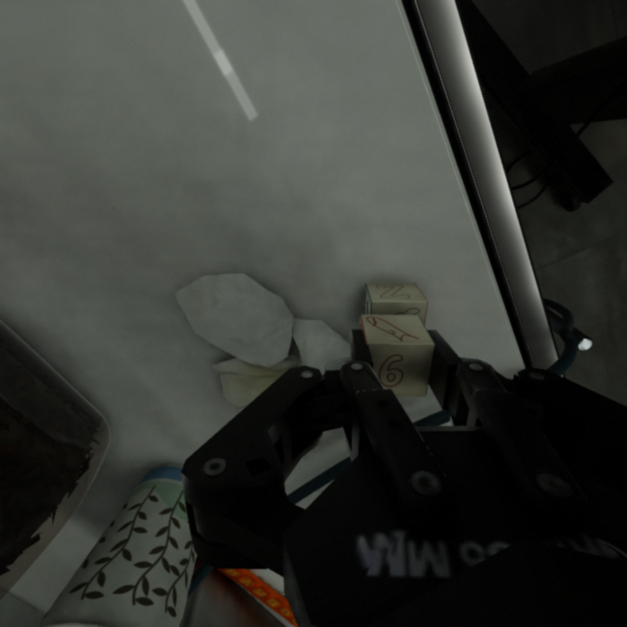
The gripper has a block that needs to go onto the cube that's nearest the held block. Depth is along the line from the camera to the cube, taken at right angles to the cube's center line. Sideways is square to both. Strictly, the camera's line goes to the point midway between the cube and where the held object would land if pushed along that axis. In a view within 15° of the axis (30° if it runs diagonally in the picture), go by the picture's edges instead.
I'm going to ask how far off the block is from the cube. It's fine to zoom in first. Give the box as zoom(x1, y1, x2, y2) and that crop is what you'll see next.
zoom(320, 240, 480, 400)
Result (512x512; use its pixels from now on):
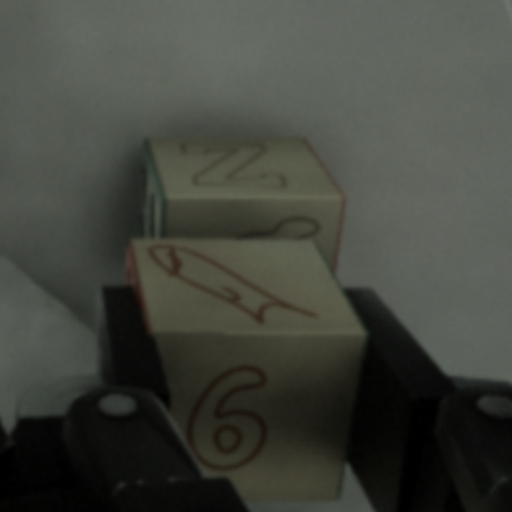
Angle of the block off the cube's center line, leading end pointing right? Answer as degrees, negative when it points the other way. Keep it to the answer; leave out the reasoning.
0
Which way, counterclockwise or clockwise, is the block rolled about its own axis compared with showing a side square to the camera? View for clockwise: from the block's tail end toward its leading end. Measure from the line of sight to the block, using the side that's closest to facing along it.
Clockwise
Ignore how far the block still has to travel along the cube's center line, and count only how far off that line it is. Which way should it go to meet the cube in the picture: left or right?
Right
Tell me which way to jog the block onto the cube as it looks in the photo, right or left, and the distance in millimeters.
Right, 8 millimeters
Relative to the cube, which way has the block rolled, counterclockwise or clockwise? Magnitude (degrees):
0°
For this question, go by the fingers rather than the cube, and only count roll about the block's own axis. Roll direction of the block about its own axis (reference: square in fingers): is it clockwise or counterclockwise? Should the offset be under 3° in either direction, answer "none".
none
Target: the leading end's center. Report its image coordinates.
(213, 316)
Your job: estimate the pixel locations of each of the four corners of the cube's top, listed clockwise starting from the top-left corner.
(162, 197), (348, 196), (325, 349), (152, 349)
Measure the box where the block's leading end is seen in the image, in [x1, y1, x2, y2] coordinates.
[118, 237, 315, 390]
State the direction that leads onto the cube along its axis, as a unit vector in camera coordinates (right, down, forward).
[0.03, -0.43, 0.90]
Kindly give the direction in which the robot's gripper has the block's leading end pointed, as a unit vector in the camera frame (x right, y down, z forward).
[0.03, -0.44, 0.90]
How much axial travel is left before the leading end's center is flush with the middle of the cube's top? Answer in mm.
7 mm
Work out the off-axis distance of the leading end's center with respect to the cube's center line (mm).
8 mm
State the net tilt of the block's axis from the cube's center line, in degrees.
0°
